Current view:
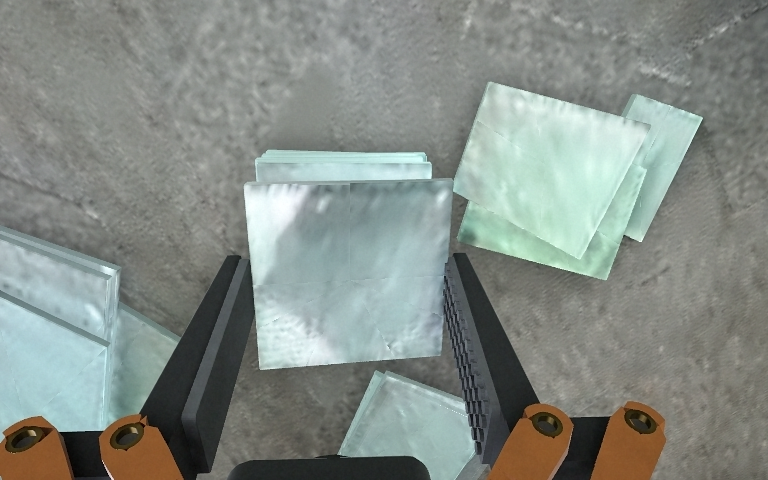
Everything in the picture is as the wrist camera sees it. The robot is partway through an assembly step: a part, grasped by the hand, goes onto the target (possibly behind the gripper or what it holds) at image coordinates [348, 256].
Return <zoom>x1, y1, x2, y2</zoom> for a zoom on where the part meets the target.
<zoom>170, 90, 490, 410</zoom>
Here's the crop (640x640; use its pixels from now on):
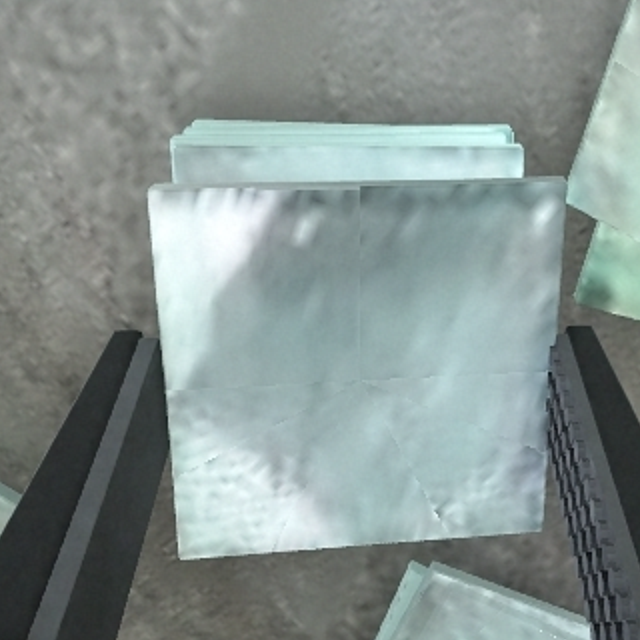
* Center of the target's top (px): [356, 333]
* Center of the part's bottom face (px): [360, 374]
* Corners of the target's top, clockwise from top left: [170, 145], [532, 145], [516, 496], [197, 503]
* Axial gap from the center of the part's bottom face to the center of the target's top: 18 mm
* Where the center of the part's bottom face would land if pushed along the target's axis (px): [360, 334]
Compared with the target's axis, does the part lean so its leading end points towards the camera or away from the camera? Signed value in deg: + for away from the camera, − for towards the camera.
-3
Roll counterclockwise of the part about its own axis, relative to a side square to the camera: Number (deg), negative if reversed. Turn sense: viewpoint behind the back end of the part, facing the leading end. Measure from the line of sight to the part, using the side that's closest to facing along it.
3
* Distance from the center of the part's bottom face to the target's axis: 1 mm
